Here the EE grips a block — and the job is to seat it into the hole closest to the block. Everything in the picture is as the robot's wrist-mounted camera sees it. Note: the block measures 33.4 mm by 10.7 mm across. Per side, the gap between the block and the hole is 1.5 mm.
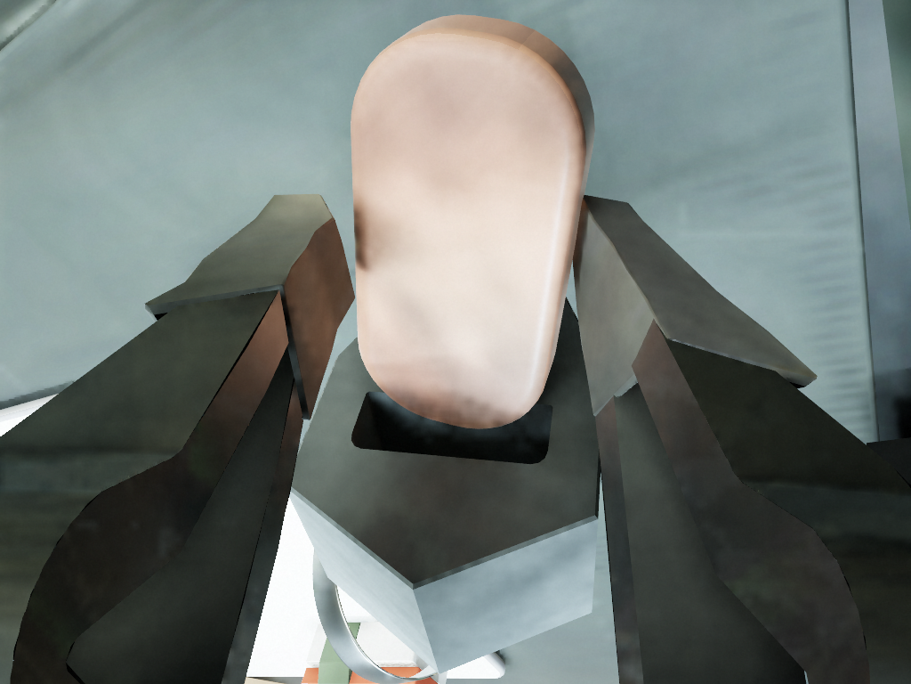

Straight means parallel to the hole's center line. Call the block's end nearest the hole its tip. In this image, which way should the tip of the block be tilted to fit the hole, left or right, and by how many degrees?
Right, 10 degrees
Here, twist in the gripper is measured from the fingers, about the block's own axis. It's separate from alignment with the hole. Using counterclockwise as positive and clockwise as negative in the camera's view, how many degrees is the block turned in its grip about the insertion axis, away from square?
-16°
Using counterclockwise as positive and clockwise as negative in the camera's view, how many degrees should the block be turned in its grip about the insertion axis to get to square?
+16°
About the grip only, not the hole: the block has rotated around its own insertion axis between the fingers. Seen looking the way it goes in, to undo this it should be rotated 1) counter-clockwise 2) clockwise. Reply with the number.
1
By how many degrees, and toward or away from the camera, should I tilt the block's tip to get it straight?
6 degrees, away from the camera.
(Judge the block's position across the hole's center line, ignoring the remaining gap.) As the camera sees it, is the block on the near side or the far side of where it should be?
the far side
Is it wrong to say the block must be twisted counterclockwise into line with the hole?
No
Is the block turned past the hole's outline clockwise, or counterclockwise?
clockwise
